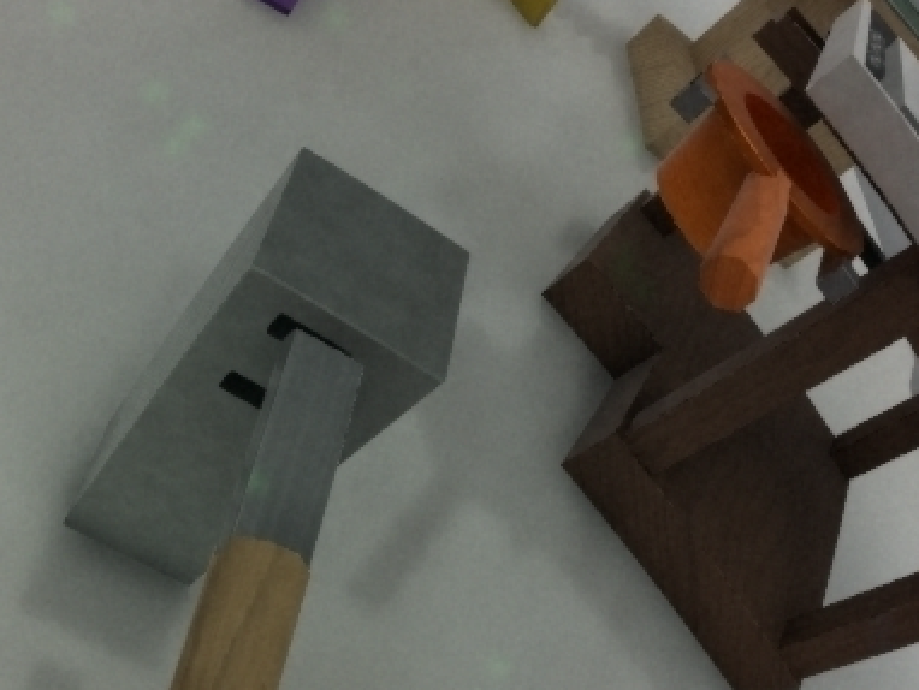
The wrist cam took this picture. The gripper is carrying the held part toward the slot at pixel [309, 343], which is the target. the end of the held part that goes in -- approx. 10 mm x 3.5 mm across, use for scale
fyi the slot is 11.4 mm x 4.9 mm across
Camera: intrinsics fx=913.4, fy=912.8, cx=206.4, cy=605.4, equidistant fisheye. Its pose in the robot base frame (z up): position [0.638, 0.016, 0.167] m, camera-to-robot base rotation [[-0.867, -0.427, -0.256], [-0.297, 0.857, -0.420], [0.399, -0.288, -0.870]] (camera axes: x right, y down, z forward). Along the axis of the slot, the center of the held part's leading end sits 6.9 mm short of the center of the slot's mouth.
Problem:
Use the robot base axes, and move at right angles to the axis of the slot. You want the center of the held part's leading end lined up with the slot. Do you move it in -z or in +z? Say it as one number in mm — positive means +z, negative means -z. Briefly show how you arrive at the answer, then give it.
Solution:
Move right ≈ -2.2 mm, along [-0.95, 0.00, 0.31]
Move away from the camera ≈ 7.0 mm, along [-0.31, 0.00, -0.95]
z: -2.2 × 0.31 + 7.0 × -0.95 = -7.3 mm
So: -7.3
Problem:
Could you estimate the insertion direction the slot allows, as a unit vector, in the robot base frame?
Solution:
[0.00, -1.00, 0.00]
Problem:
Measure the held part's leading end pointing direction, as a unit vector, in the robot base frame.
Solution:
[0.07, -0.99, 0.13]
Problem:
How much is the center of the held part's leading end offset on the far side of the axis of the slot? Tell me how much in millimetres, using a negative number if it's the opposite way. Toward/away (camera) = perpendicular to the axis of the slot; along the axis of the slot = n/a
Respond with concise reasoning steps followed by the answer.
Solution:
Leading end at [324, 351], slot at [309, 343]
Gap along the axis ≈ 6.9 mm
Pushed straight in, it lands at [336, 313]
Its miss has a component of 37.0 px towards the camera
Scale that way ≈ 5.27 px/mm
Offset = 37.0 / 5.27 = 7.0 mm
So: -7.0
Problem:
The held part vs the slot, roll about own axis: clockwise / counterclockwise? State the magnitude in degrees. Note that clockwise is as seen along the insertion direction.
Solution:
3° clockwise
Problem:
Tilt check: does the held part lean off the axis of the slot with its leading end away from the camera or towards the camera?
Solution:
Towards
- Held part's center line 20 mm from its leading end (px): [282, 493]
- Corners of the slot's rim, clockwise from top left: [280, 311], [354, 355], [335, 373], [263, 331]
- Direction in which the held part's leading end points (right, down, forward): [0.29, -0.91, 0.29]
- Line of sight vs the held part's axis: 56°
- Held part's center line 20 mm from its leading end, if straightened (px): [282, 480]
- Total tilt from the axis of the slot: 8°
